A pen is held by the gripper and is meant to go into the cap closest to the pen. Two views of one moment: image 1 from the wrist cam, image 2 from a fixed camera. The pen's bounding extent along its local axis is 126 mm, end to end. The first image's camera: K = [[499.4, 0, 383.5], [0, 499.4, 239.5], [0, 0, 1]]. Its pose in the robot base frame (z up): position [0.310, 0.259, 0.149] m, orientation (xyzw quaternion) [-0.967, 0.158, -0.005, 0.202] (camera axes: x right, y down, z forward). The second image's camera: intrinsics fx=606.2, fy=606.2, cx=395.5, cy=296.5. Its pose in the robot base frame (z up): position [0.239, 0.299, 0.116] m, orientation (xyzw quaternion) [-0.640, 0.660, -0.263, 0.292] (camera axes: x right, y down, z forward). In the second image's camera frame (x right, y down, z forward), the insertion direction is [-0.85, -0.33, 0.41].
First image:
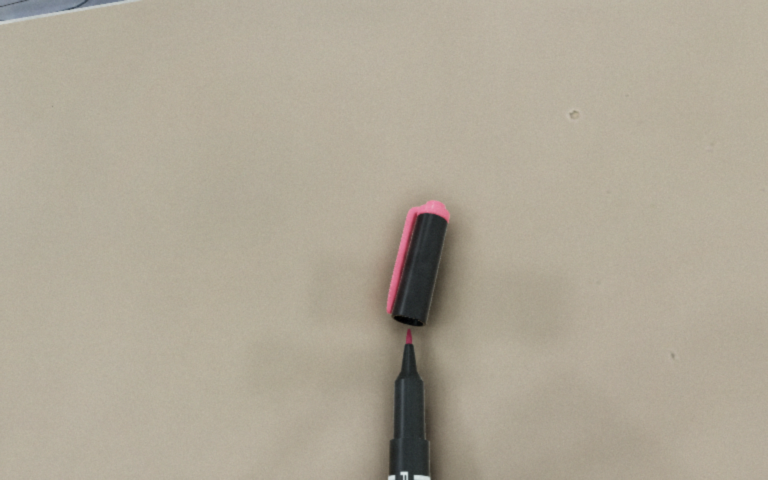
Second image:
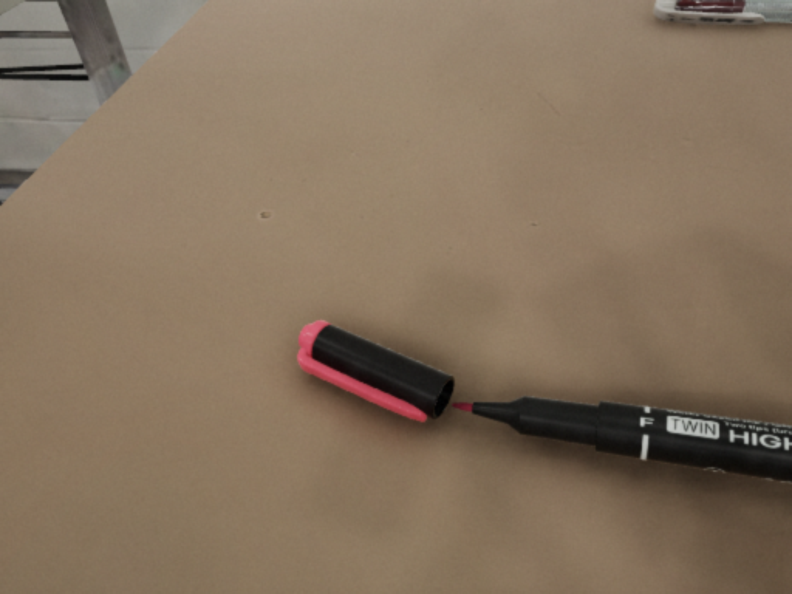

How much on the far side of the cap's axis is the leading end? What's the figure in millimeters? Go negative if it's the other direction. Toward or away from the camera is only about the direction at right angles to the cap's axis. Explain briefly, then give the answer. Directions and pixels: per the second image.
The second image: leading end at (451, 404), cap at (444, 397)
The first image: leading end at (409, 328), cap at (408, 321)
Let g be the gap along the axis, d the offset away from the second image's camera, and s the offset downward in the second image
s ≈ 0.7 mm
In the second image it looks 2.2 mm out along the axis: 0.96 g + 0.28 d = 2.2
In the first image it looks 0.7 mm across the axis (right is positive): 0.6 d - 0.8 s = 0.7
Solving: g = 1.7 mm, d = 2.1 mm
Answer: 2.1

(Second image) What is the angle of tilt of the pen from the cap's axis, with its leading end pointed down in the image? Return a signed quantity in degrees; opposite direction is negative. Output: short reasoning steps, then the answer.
Leading end at (451, 404)
50 mm back along its center line: (699, 440)
If it were straight, that would be at (684, 511)
The difference has a component of 70.3 px up in the image
At about 5.21 px/mm, that's 70.3 / 5.21 = 13.5 mm
Its back end leans asin(13.5 / 50) = 16° that way, so its leading end points down in the image
Answer: 16

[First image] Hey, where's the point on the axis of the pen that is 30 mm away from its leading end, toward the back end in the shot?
(409, 436)

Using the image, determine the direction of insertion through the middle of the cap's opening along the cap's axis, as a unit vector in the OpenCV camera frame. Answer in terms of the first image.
[0.24, -0.90, 0.37]

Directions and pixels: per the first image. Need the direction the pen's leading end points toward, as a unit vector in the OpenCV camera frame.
[0.03, -0.85, 0.52]

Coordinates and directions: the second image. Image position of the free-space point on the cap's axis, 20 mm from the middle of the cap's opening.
(528, 436)

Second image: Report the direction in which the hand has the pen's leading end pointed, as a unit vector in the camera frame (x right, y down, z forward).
[-0.93, -0.08, 0.36]

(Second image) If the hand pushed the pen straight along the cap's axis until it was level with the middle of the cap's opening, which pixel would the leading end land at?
(445, 401)

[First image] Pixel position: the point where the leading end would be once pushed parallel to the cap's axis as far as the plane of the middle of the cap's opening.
(410, 323)

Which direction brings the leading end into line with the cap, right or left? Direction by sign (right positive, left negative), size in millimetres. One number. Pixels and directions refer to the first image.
-0.7
